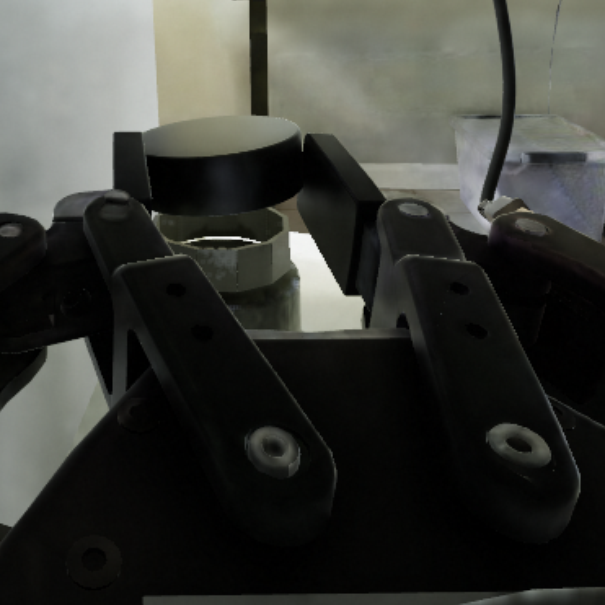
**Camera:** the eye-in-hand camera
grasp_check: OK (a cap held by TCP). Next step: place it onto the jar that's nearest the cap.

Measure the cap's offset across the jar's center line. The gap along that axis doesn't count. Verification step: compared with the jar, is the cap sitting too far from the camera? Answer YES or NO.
NO
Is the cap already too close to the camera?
Yes
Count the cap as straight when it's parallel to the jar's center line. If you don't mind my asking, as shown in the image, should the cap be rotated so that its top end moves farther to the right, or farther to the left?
Its top end should move 4° farther to the right.
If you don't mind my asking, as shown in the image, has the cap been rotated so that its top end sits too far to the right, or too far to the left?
Its top end sits 4° too far to the left.
